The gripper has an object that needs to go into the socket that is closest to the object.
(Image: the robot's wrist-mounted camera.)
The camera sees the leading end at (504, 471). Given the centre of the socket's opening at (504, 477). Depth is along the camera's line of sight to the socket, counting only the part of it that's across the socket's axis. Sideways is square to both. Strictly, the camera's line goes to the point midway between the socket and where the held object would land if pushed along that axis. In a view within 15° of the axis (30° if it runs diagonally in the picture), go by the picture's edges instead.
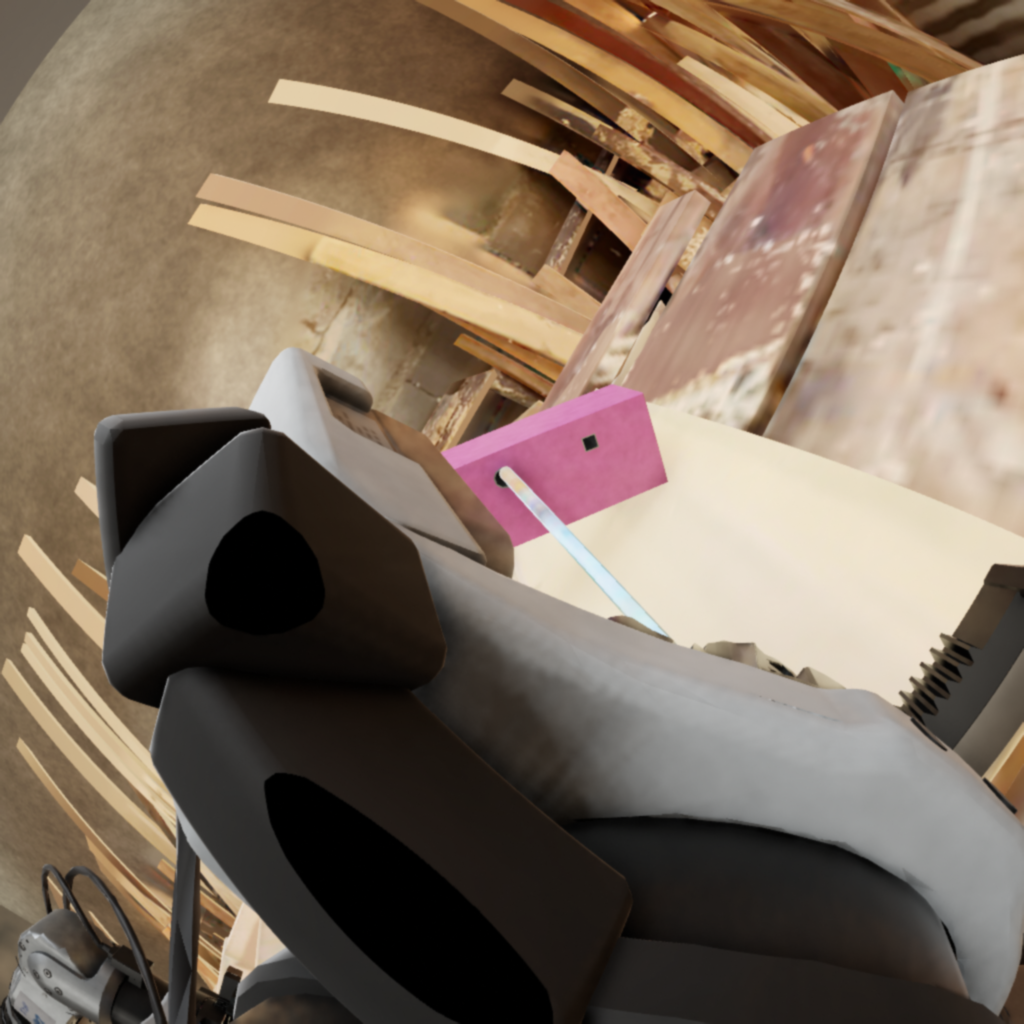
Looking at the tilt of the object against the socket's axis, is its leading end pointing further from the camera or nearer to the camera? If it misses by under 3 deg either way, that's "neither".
nearer

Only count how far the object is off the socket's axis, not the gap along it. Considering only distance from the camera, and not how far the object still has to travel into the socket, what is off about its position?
It is too close to the camera

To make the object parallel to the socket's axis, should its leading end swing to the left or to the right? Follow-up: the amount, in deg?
6 deg right

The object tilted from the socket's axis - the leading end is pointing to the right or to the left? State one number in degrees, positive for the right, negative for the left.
-6

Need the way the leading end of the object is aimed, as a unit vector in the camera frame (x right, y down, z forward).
[-0.34, -0.42, 0.84]

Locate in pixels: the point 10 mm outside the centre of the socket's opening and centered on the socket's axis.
(508, 483)

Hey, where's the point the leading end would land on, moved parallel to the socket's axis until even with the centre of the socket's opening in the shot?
(503, 470)
